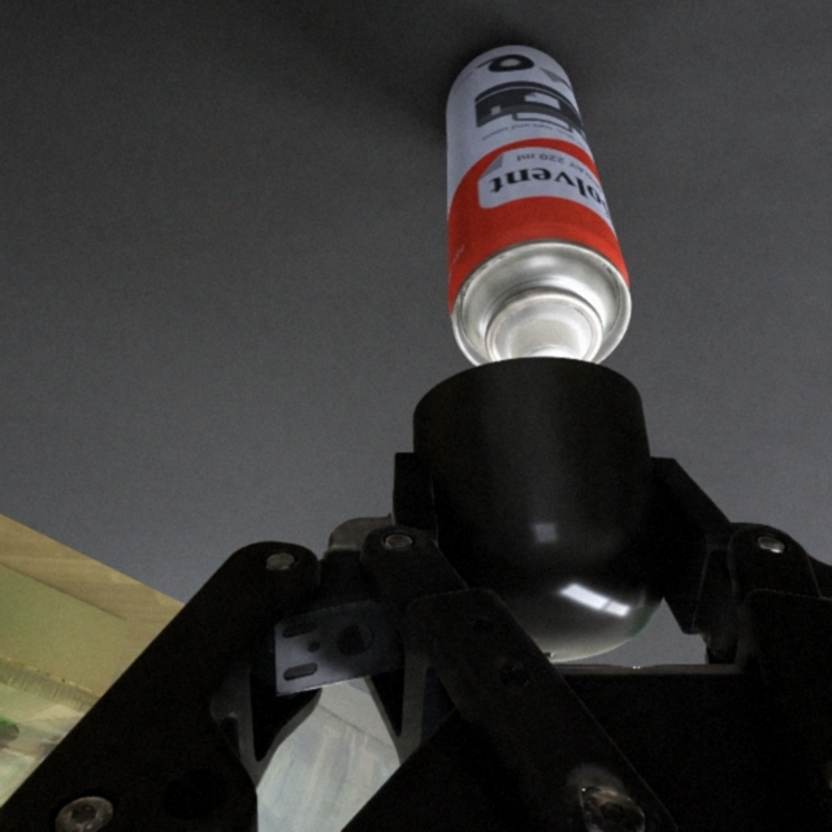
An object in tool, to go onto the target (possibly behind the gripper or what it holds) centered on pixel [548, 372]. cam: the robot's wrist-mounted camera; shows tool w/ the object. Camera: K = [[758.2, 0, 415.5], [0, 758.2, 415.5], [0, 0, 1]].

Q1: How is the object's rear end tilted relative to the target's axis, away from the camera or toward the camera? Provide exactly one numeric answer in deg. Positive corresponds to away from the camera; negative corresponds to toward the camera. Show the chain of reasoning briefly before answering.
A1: Leading end at (525, 418)
50 mm back along its center line: (545, 638)
If it were straight, that would be at (546, 612)
The difference has a component of 35.1 px away from the camera
At about 2.65 px/mm, that's 35.1 / 2.65 = 13.2 mm
Its rear end leans asin(13.2 / 50) = 15° that way, so its leading end points toward the camera
Answer: 15

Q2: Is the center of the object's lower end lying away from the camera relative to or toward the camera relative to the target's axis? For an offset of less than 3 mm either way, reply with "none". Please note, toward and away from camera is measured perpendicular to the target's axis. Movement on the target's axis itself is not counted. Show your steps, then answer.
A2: Leading end at (525, 418), target at (548, 372)
Gap along the axis ≈ 26.2 mm
Pushed straight on, it lands at (517, 345)
Its miss has a component of 31.5 px toward the camera
Scale that way ≈ 2.89 px/mm
Offset = 31.5 / 2.89 = 10.9 mm
Answer: toward

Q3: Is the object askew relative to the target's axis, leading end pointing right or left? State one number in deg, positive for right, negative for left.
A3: 1

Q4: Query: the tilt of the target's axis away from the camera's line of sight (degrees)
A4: 43

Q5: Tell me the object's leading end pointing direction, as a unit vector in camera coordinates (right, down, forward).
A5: [-0.01, -0.87, 0.49]

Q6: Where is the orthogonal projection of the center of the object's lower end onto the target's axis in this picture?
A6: (559, 446)
